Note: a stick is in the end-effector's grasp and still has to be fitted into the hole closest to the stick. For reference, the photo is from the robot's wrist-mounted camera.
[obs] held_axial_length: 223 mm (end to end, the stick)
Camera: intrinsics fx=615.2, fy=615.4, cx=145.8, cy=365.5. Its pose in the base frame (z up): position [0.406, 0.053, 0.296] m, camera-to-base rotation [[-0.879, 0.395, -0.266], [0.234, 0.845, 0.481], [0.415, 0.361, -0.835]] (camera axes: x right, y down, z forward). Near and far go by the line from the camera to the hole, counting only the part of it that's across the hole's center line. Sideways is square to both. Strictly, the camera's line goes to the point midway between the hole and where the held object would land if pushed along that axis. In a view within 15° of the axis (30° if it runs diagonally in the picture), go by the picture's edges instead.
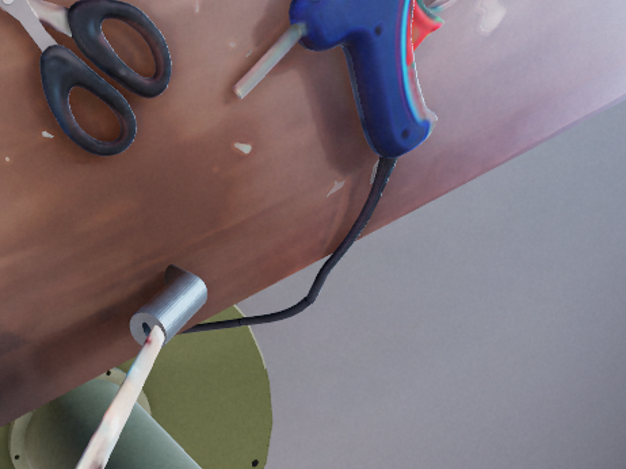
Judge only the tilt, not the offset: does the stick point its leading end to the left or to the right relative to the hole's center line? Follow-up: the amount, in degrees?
8.7° left
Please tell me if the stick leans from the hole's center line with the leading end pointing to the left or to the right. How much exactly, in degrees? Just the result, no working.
8.7° left
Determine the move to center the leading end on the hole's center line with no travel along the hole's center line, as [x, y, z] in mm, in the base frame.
[4.8, 1.7, -7.1]
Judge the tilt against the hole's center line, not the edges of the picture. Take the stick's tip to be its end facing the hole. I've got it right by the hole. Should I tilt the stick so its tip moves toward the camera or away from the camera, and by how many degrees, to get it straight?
Tip toward the camera, 16.0°
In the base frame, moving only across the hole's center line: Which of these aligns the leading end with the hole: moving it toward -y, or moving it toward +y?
+y
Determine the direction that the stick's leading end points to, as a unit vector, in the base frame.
[-0.62, 0.05, -0.78]
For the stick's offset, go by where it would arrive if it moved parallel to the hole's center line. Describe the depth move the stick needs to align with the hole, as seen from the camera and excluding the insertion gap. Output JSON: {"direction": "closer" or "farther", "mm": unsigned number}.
{"direction": "farther", "mm": 7.7}
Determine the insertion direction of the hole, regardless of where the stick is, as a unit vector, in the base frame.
[-0.83, 0.00, -0.56]
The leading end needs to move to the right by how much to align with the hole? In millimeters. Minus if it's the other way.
-4.1
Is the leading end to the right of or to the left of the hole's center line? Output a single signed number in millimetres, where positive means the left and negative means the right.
-4.1
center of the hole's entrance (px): (147, 331)
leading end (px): (159, 332)
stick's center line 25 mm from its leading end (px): (147, 357)
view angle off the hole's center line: 44.2°
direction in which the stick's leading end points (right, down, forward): [0.23, -0.48, 0.85]
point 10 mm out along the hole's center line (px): (137, 341)
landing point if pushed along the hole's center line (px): (162, 329)
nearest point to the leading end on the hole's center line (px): (144, 334)
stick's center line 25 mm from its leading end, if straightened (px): (132, 360)
